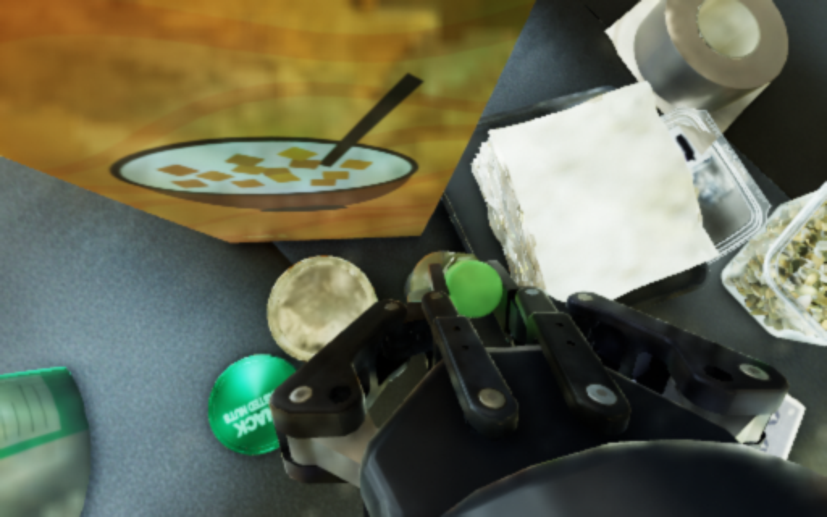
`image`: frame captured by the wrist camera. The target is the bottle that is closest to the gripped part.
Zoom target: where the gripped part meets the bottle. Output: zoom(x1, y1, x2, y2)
zoom(370, 200, 540, 370)
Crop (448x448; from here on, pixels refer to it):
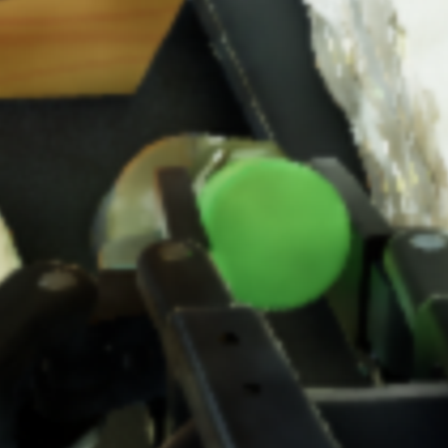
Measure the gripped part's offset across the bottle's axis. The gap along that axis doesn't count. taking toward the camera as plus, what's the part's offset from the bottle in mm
+2.6 mm
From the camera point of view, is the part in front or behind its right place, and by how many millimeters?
In front, 2.6 mm
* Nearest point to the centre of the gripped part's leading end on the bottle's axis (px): (261, 190)
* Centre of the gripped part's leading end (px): (259, 225)
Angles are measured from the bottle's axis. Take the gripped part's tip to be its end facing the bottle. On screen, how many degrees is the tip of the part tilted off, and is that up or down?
9°, up
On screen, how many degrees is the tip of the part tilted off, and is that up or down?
9°, up
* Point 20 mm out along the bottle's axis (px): (286, 179)
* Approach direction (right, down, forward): [-0.09, 0.16, 0.98]
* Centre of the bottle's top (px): (256, 192)
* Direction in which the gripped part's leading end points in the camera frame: [-0.02, -0.04, 1.00]
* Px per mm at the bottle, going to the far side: 5.0
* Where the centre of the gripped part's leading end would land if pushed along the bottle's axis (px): (255, 226)
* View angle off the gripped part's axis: 13°
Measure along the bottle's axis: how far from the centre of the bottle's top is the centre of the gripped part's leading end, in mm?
Unclear from this far: roughly 0 to 15 mm. A closer look would help.
